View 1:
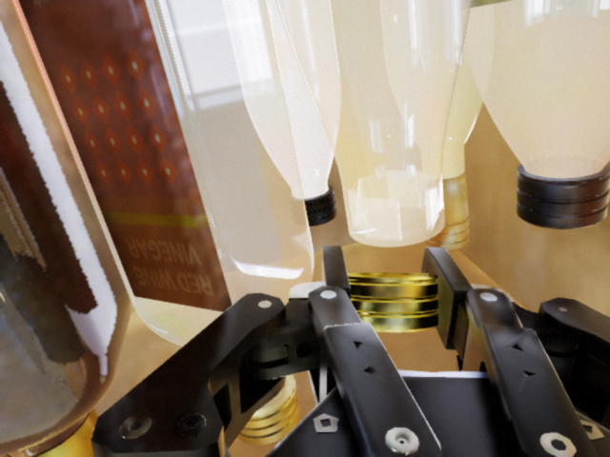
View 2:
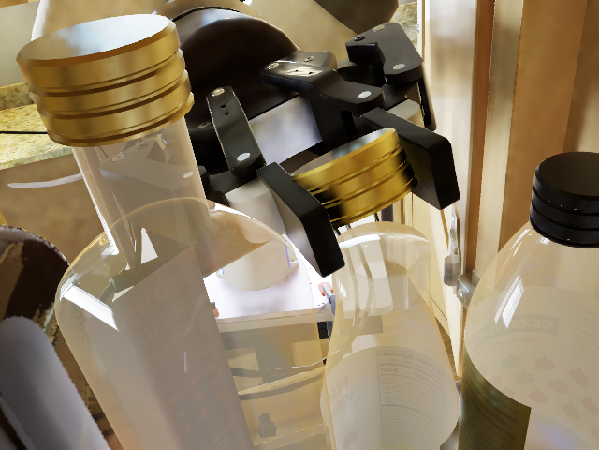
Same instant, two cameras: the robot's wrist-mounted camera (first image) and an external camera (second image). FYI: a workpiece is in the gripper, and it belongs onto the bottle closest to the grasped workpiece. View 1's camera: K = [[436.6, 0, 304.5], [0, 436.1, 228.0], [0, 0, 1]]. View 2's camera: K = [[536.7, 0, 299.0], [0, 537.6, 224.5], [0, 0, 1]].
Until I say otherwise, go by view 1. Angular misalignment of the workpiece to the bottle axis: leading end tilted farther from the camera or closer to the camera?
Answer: Farther
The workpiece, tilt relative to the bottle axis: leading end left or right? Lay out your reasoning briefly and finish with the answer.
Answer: Leading end at [388, 274]
10 mm back along its center line: [388, 302]
If it were straight, that would be at [390, 297]
The difference has a component of 2.5 px left
At about 2.8 px/mm, that's 2.5 / 2.8 = 0.9 mm
Its rear end leans asin(0.9 / 10) = 5° that way, so its leading end points right
Final answer: Right
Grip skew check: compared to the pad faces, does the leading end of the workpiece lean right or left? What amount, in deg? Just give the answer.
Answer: 1° left
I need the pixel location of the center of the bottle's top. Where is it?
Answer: [395, 225]
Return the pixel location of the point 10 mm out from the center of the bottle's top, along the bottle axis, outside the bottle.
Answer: [398, 250]
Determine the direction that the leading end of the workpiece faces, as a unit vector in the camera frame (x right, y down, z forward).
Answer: [0.00, -1.00, 0.05]
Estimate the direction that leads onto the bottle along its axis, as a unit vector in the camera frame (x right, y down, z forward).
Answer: [-0.17, -0.90, -0.40]
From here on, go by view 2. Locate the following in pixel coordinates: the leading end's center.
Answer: [364, 205]
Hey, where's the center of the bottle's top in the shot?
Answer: [379, 249]
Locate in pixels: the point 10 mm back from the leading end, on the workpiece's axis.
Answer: [350, 175]
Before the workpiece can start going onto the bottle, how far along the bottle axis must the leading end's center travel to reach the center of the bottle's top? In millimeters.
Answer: 18.9 mm
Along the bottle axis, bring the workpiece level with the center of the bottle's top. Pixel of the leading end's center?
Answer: [368, 254]
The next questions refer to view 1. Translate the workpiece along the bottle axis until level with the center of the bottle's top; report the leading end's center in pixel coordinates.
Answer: [382, 226]
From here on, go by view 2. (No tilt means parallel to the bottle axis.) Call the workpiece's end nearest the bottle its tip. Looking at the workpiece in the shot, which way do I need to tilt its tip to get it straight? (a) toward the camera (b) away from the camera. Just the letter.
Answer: b
